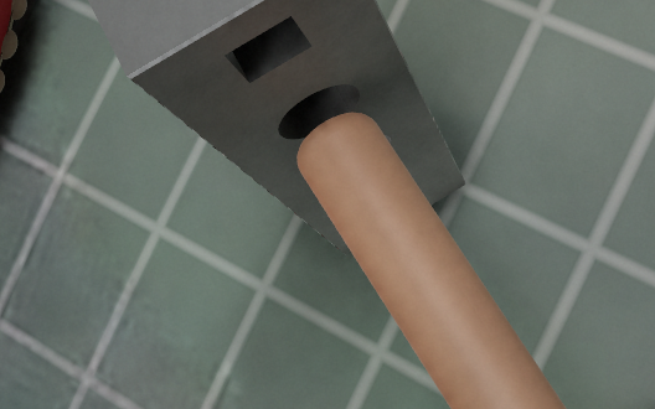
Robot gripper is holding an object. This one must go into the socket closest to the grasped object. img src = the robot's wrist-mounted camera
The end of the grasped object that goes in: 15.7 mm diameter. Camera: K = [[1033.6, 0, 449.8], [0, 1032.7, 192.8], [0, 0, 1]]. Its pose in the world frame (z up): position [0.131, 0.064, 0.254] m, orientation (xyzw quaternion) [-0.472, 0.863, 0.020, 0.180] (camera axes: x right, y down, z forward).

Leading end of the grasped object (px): (328, 131)
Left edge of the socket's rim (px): (279, 134)
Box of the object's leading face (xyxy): [292, 106, 362, 156]
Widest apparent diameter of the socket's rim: 90 px
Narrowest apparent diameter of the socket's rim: 37 px
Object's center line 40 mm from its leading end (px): (451, 320)
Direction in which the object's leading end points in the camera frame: [-0.54, -0.80, 0.27]
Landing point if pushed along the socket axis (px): (313, 105)

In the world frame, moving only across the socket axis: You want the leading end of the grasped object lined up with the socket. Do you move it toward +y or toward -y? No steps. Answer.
+y

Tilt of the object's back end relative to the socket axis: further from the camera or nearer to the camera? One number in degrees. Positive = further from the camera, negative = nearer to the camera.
+1

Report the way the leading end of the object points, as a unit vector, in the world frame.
[1.00, 0.05, 0.03]

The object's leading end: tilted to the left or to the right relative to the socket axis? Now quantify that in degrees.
Left, 3°

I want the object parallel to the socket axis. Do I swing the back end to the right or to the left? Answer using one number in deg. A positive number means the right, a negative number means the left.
-3

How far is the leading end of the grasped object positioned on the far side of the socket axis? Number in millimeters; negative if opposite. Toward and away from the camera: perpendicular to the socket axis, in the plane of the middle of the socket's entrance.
-4.1

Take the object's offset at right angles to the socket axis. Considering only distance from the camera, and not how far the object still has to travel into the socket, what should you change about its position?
Move it farther from the camera

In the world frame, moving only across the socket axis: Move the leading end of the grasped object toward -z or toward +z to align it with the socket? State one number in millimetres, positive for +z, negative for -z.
-4.0

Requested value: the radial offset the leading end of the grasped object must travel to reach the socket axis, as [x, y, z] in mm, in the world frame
[0.0, 0.8, -4.0]
